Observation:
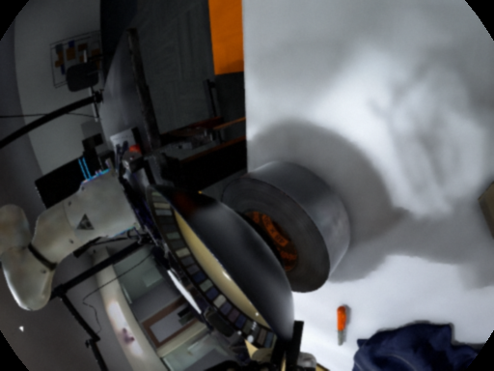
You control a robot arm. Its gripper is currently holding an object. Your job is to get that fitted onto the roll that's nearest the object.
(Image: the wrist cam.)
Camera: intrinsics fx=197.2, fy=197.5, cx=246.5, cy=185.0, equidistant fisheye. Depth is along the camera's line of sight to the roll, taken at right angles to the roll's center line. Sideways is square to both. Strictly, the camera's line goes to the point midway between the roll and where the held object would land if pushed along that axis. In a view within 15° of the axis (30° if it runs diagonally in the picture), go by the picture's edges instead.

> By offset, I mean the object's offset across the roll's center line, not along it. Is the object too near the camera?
No

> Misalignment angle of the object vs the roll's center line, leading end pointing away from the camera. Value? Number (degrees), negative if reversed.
-1.4

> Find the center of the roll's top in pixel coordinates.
x=266, y=243

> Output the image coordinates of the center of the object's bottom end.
x=249, y=248

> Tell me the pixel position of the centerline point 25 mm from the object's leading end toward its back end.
x=231, y=262

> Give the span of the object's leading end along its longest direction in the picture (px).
91

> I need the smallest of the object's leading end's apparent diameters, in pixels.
39

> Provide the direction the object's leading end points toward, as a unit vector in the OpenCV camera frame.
[0.71, -0.42, 0.56]

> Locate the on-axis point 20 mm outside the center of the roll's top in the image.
x=253, y=254

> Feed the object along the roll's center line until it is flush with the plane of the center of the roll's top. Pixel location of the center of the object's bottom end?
x=259, y=239
